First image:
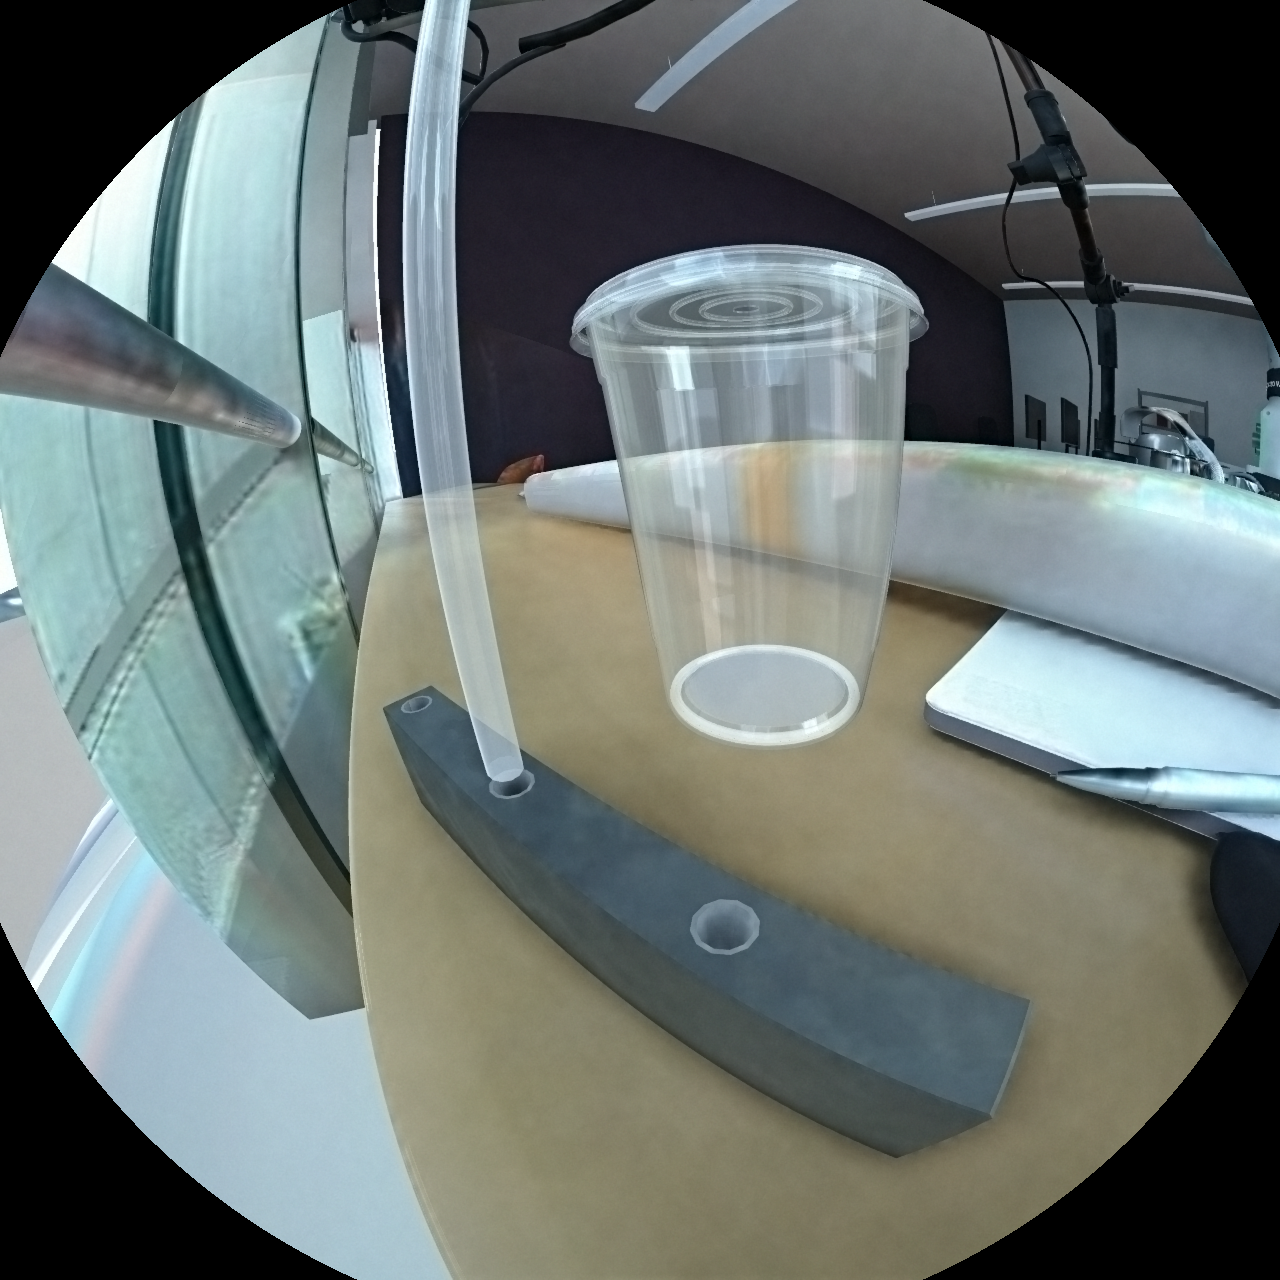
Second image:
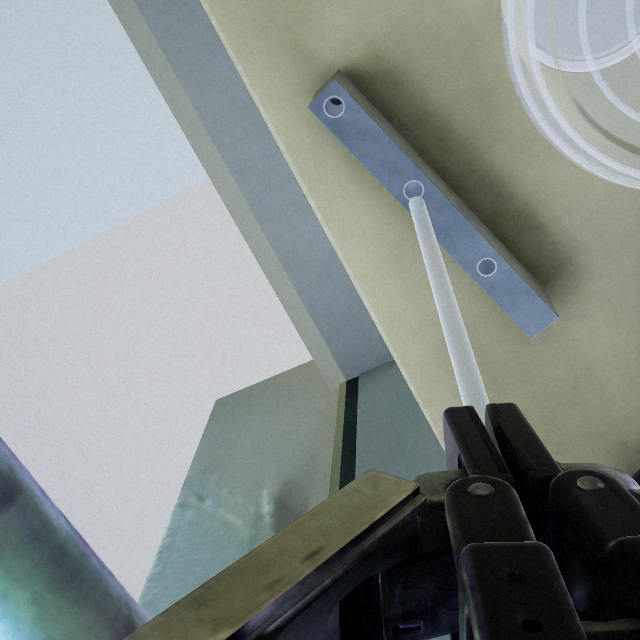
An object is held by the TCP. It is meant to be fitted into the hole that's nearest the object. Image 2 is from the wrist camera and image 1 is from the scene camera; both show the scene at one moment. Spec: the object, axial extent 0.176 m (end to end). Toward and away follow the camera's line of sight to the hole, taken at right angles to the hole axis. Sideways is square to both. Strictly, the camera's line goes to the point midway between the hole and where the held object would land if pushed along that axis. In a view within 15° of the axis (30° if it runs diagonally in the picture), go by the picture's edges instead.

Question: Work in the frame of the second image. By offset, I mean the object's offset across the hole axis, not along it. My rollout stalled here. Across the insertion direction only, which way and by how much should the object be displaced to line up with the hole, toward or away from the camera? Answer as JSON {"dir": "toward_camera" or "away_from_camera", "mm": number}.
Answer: {"dir": "toward_camera", "mm": 3.5}
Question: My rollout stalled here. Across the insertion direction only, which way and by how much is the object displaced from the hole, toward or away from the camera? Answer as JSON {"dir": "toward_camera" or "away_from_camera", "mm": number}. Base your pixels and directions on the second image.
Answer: {"dir": "away_from_camera", "mm": 3.5}
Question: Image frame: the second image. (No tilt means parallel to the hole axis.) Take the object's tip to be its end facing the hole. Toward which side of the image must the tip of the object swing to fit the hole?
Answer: Right
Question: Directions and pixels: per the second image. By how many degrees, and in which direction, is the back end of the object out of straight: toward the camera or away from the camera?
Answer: 6°, away from the camera
